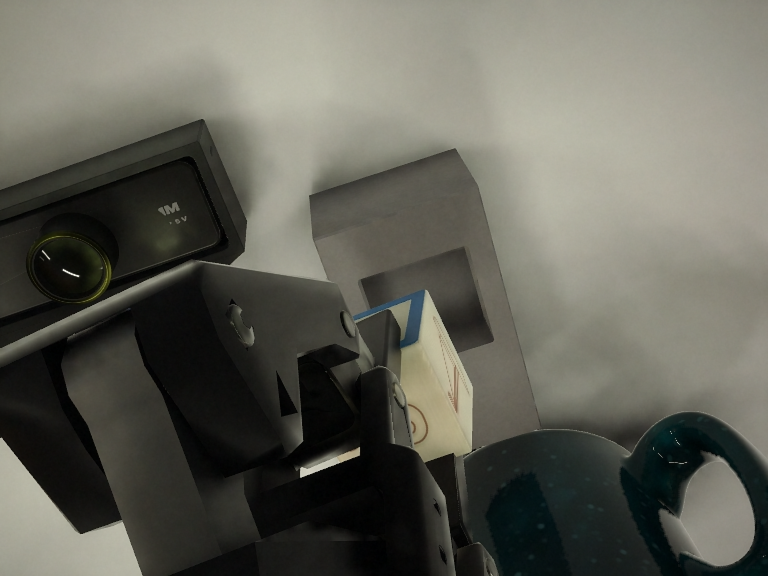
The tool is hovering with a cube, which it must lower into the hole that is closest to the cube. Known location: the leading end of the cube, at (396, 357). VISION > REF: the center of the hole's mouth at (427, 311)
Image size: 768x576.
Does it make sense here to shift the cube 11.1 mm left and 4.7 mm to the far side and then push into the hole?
No. That move goes the wrong way. Tilt the cube's back end 11 degrees right and 6 degrees to the far side, pivoting on its leading end. Turn it 8 degrees clockwise, as seen from its back end. Move the cube 11.1 mm right and 4.7 mm to the far side. Then push it straight in.
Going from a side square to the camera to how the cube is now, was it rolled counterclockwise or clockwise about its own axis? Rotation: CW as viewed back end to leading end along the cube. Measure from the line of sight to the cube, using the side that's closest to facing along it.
counterclockwise
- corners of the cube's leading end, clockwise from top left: (319, 327), (426, 286), (473, 387), (369, 423)
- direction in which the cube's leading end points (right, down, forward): [0.10, -0.39, 0.92]
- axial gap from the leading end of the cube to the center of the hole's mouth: 26.7 mm
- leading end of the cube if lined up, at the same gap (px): (443, 360)
